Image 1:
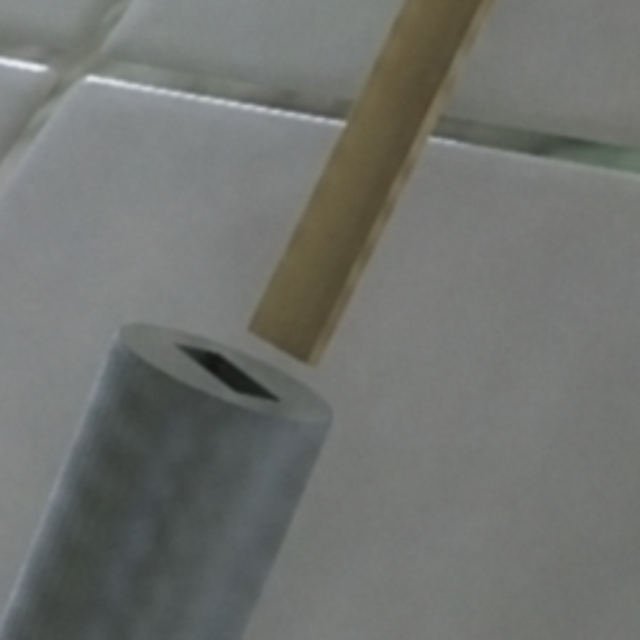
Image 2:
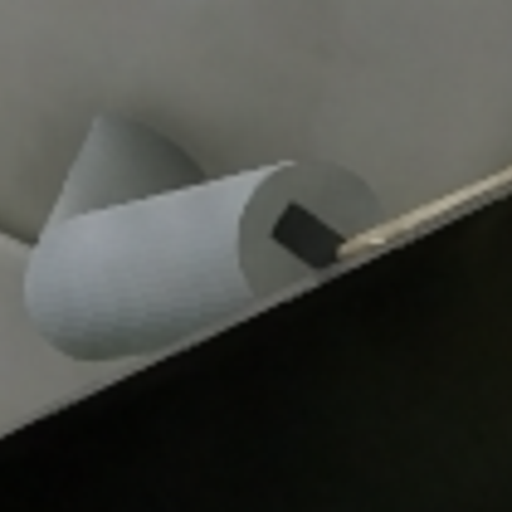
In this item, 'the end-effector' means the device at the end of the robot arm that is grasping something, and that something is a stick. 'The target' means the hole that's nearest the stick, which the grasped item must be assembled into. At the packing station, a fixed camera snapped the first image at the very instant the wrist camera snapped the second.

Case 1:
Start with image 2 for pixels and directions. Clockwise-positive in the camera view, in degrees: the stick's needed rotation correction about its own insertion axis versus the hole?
14°

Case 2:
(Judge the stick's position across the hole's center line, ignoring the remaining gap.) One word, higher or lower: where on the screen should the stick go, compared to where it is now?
higher

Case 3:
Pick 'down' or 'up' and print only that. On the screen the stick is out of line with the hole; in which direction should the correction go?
up

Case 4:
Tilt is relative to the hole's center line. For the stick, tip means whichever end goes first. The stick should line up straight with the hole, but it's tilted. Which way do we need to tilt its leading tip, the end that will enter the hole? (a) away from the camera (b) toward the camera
a

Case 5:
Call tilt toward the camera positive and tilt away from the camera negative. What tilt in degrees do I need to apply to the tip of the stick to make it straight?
-3°

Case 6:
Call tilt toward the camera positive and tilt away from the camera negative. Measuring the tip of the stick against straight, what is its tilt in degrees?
+3°

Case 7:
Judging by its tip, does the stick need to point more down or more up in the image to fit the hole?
up

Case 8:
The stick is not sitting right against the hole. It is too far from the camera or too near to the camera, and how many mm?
Too far from the camera, by 3 mm.

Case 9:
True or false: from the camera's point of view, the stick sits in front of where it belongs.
False
